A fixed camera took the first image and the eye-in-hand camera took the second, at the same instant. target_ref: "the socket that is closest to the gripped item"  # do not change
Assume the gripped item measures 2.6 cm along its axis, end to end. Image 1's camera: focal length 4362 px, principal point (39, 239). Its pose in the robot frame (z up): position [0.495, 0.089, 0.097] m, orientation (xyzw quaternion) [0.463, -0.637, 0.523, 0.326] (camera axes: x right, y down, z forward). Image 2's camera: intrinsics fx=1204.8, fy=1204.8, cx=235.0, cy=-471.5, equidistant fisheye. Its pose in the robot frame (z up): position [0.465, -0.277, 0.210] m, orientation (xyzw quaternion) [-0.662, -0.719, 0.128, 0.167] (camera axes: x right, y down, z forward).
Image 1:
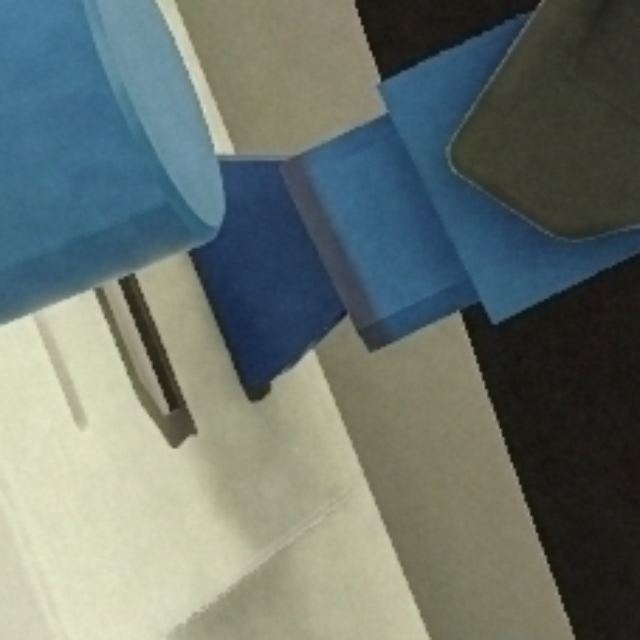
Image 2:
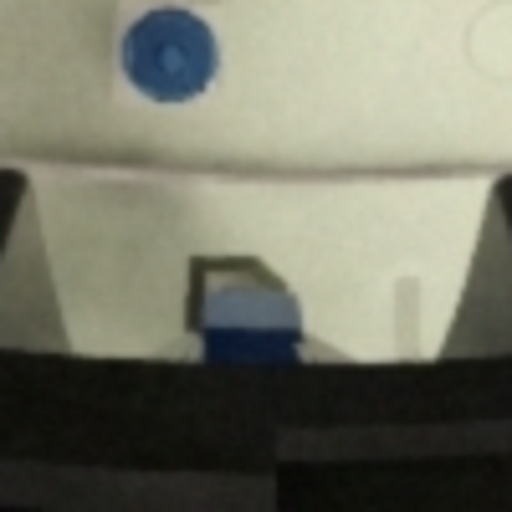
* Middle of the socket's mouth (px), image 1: (126, 309)
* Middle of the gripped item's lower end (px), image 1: (326, 258)
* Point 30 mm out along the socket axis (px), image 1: (463, 174)
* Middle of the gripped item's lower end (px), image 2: (248, 339)
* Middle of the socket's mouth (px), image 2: (236, 326)
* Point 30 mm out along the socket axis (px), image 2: (252, 377)
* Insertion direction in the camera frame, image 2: [-0.07, 0.41, 0.91]
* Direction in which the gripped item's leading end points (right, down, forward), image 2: [0.01, 0.34, 0.94]
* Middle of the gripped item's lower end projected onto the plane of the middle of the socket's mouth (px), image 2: (239, 313)
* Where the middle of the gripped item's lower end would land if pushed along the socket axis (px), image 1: (135, 334)
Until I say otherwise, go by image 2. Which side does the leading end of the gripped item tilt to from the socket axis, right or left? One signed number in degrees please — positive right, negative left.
5
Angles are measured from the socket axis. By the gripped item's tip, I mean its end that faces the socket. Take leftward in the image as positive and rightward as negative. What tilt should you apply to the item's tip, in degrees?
5°
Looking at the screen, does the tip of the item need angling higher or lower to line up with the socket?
Lower
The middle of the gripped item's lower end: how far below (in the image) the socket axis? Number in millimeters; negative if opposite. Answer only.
-2.2
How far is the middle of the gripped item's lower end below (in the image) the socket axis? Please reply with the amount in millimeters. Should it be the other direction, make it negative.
-2.2
